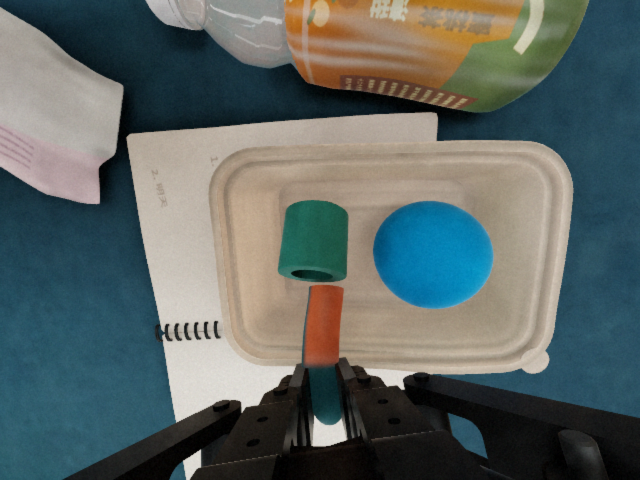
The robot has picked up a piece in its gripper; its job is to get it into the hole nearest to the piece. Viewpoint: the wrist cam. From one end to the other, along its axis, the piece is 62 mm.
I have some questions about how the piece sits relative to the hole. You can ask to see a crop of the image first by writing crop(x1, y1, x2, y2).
crop(240, 240, 440, 440)
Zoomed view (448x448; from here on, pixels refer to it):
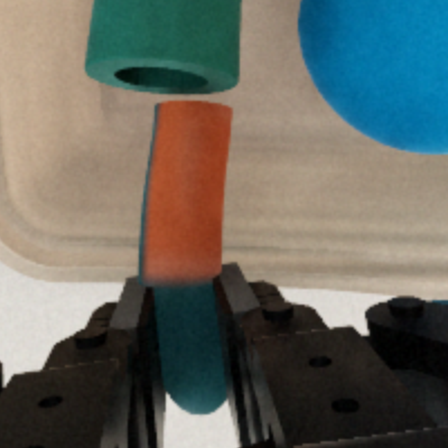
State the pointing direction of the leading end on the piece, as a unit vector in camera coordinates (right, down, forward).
[0.06, -0.94, 0.34]
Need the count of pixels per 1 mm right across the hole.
4.5
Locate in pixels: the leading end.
(194, 106)
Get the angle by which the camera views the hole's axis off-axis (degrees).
77
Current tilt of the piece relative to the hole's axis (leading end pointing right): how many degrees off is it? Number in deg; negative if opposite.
-1
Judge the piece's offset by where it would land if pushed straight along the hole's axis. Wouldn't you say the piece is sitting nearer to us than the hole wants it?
No
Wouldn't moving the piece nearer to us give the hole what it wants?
Yes
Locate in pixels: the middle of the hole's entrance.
(161, 79)
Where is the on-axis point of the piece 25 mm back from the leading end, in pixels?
(188, 217)
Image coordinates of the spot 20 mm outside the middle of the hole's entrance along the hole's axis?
(153, 173)
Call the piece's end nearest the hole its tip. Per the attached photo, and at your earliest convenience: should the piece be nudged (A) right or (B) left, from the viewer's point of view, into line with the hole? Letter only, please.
B
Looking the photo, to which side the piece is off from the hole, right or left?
Right
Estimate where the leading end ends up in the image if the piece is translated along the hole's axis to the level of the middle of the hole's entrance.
(194, 93)
